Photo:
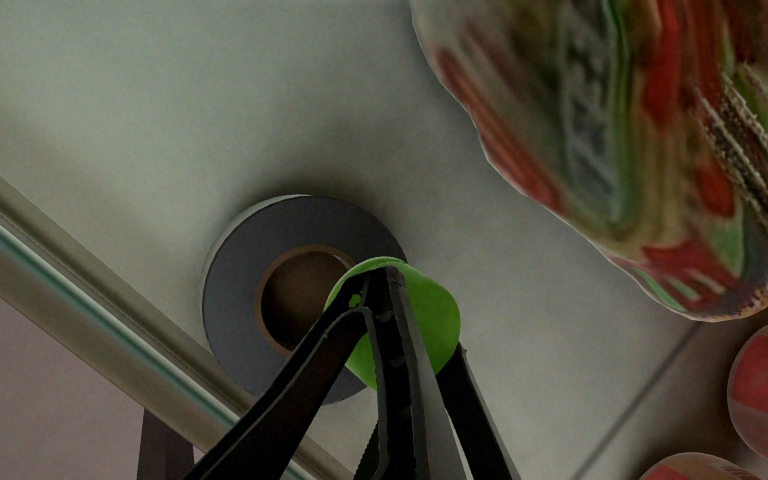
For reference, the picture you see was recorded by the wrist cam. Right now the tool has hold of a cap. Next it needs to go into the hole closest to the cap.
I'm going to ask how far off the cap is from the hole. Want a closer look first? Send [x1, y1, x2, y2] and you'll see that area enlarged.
[190, 150, 490, 450]
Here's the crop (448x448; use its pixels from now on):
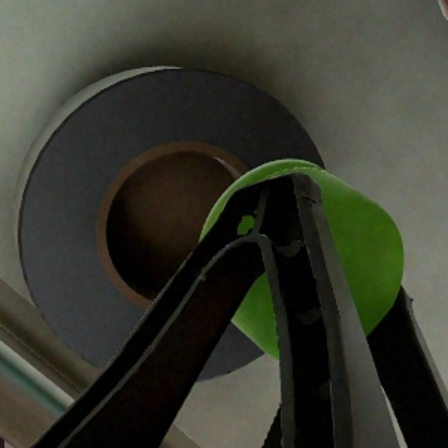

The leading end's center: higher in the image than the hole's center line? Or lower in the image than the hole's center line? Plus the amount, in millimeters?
4 mm higher

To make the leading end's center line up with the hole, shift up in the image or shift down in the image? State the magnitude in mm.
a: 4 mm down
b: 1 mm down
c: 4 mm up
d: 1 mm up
a

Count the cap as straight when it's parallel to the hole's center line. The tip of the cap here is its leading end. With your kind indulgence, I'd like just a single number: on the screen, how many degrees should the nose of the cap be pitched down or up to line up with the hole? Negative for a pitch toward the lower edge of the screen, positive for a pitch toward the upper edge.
-14°

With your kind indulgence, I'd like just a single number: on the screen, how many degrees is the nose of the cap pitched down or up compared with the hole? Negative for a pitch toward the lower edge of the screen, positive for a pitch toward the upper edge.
+14°

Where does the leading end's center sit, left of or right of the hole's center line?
right

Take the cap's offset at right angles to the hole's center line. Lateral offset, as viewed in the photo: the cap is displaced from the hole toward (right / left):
Right

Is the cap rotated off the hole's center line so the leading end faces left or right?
left

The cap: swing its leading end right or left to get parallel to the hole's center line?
right
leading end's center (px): (272, 239)
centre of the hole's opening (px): (184, 229)
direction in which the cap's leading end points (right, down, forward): [-0.53, -0.31, 0.79]
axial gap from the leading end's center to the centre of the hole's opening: 36 mm
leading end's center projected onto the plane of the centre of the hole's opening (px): (220, 207)
